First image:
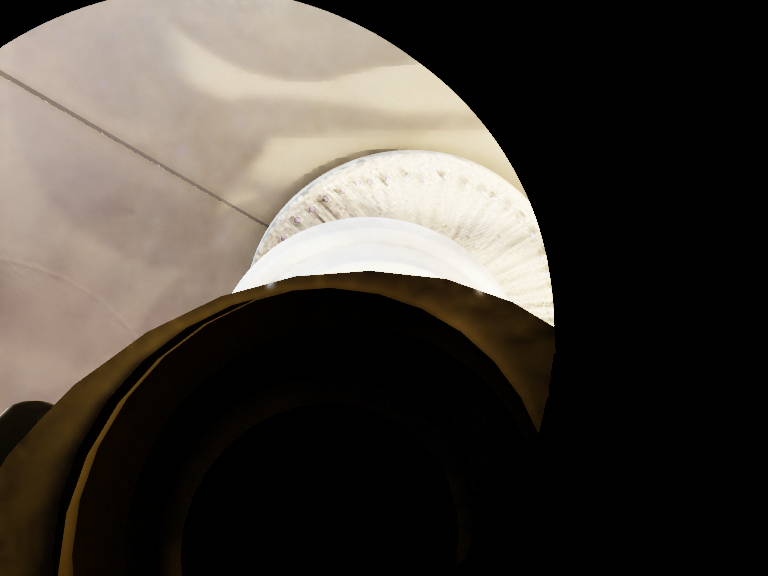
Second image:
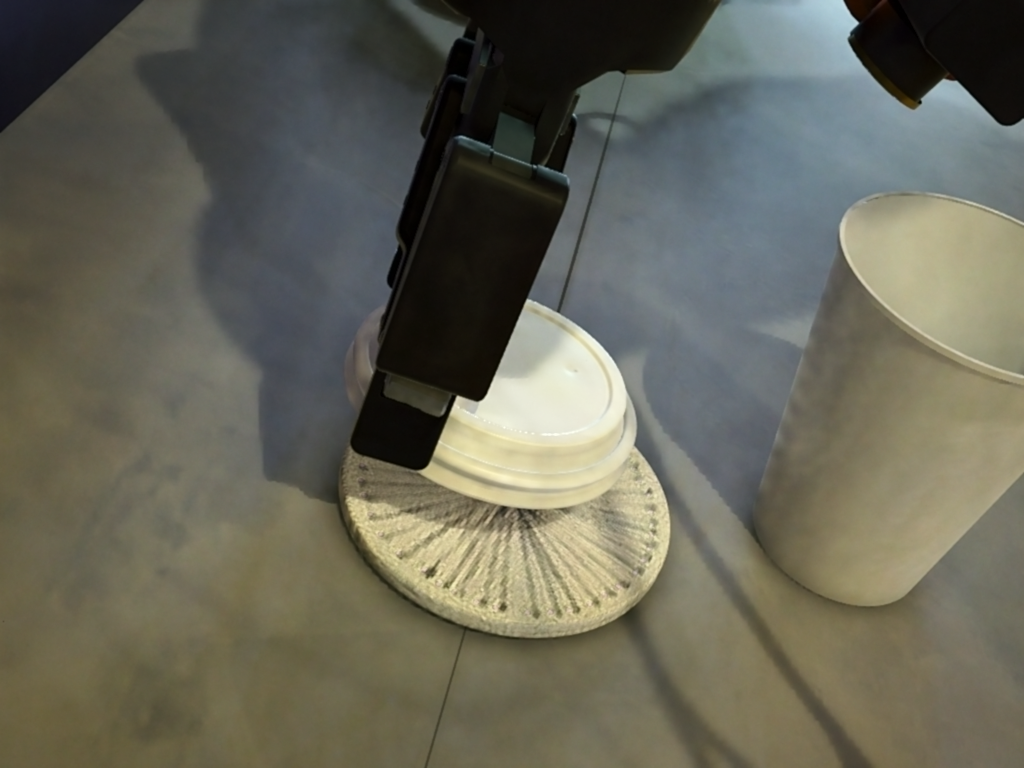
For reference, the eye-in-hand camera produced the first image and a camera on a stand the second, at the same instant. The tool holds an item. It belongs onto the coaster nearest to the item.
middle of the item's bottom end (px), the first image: (369, 371)
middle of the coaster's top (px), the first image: (408, 315)
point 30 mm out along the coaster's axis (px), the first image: (422, 361)
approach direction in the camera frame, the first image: [-0.10, -0.39, 0.92]
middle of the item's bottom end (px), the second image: (489, 403)
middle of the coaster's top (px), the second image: (509, 487)
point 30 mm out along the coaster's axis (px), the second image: (533, 417)
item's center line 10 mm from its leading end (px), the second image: (500, 377)
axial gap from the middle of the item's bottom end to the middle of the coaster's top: 23.0 mm
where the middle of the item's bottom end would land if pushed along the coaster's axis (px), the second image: (473, 456)
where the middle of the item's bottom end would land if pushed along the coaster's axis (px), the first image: (363, 335)
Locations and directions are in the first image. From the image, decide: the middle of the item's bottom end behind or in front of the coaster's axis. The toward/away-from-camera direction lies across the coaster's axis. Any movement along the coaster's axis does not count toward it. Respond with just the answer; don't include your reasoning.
behind
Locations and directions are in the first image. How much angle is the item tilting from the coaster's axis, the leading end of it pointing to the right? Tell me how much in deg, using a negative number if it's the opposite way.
+1
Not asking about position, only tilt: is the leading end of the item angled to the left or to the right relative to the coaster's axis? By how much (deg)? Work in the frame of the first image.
1° right
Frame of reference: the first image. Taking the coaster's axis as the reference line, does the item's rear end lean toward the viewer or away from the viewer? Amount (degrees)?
7° toward
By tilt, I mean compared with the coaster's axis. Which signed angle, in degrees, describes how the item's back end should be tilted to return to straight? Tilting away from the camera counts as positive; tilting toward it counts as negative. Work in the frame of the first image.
+7°
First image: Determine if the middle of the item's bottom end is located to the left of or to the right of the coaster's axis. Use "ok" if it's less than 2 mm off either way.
left
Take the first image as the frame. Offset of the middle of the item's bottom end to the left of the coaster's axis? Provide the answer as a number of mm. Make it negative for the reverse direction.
+15.5
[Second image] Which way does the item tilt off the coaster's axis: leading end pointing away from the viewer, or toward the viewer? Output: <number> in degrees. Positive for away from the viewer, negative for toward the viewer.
-6
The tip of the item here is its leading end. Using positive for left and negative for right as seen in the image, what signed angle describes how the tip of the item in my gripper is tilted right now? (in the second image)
4°
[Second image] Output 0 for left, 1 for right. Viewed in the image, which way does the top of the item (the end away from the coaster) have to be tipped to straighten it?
0
